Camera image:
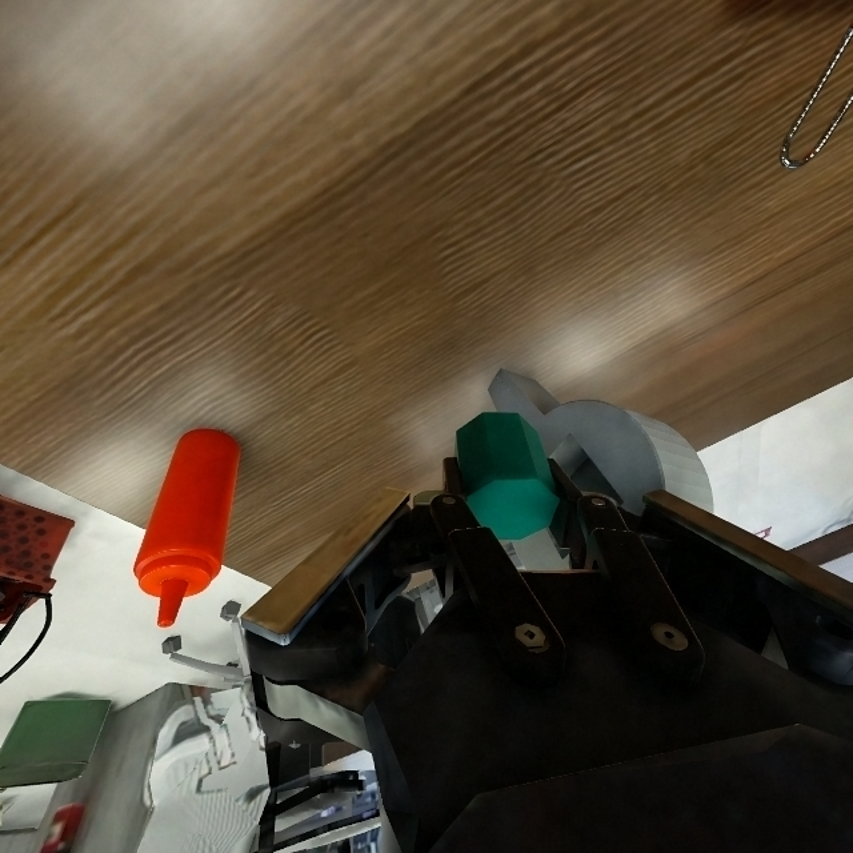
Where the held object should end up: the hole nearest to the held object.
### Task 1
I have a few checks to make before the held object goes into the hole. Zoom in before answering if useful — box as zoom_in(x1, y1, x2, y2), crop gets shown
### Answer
zoom_in(410, 370, 710, 670)
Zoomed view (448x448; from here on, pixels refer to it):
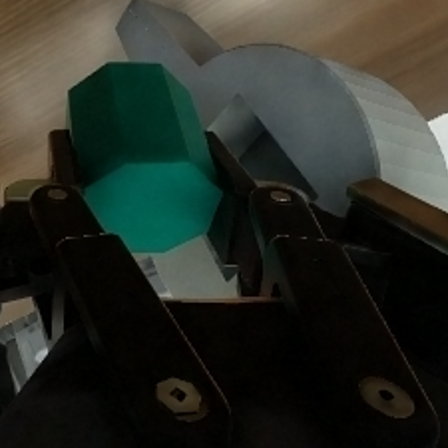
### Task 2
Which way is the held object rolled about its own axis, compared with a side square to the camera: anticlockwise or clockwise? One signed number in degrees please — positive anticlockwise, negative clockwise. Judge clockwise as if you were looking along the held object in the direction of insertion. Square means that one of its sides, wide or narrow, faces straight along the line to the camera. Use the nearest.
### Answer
-28
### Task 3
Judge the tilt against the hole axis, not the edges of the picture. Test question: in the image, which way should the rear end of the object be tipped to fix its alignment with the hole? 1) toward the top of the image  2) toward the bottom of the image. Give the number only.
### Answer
2
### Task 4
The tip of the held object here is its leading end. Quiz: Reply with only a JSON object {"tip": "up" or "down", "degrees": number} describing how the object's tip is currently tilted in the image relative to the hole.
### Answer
{"tip": "down", "degrees": 22}
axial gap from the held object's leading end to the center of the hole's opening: 19.7 mm
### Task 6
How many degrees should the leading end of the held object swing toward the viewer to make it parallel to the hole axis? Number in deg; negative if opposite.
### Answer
+8
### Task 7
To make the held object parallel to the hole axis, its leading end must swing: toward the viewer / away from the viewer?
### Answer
toward
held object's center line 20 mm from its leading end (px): (132, 153)
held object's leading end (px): (172, 186)
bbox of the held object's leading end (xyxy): [137, 125, 216, 256]
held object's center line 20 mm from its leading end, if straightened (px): (118, 177)
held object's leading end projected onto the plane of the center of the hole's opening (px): (220, 194)
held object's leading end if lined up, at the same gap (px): (184, 175)
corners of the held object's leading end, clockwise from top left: (137, 152), (183, 125), (216, 229), (159, 256)
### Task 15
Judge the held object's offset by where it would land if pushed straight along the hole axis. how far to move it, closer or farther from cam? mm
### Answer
closer, 4.4 mm
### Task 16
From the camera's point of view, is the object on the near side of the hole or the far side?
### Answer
The far side.
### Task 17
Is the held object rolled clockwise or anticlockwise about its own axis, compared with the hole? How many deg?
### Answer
7 deg clockwise
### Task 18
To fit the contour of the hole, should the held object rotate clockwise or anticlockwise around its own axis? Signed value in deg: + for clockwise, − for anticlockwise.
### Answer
-7
